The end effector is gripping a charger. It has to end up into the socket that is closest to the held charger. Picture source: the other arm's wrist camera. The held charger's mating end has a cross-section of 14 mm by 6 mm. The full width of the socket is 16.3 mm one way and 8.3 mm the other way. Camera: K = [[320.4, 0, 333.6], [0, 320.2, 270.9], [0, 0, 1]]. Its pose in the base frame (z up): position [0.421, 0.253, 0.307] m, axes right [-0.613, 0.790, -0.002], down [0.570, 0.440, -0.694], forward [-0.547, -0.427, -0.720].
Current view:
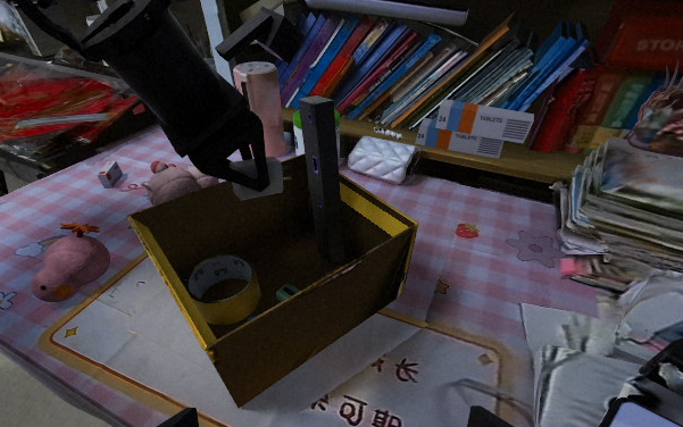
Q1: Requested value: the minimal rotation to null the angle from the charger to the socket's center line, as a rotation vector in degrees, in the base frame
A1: [3, 7, -1]
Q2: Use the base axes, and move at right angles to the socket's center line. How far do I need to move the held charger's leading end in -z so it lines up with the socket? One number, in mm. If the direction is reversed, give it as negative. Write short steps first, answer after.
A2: Move down in the image ≈ -0.1 mm, along [0.18, 0.47, -0.86]
Move away from the camera ≈ -5.0 mm, along [-0.31, -0.80, -0.51]
z: -0.1 × -0.86 + -5.0 × -0.51 = 2.6 mm
Final answer: -2.6
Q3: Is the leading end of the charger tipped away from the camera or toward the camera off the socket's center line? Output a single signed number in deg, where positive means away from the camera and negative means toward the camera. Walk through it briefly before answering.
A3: If it were straight, the charger would be seen about 70° from end-on
It's seen about 66° from end-on
Its tail end leans 70 - 66 = 4° toward the camera, so its leading end points away from the camera
Final answer: 4
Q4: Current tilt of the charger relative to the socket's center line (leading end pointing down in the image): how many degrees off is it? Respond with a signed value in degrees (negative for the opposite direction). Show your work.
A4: Leading end at (290, 172)
30 mm back along its center line: (266, 176)
If it were straight, that would be at (266, 179)
The difference has a component of 2.8 px up in the image
At about 0.96 px/mm, that's 2.8 / 0.96 = 2.9 mm
Its tail end leans asin(2.9 / 30) = 6° that way, so its leading end points down in the image
Final answer: 6
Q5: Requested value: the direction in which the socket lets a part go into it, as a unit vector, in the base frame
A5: [-0.93, 0.36, 0.00]
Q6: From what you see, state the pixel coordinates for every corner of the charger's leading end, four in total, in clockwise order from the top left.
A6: (289, 165), (291, 166), (292, 179), (289, 177)
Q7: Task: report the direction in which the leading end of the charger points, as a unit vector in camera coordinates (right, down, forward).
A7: [0.84, -0.29, 0.46]
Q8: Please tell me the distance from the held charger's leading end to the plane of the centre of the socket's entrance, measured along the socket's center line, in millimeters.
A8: 29.4
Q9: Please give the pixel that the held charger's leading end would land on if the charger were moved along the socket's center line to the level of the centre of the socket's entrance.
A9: (313, 165)
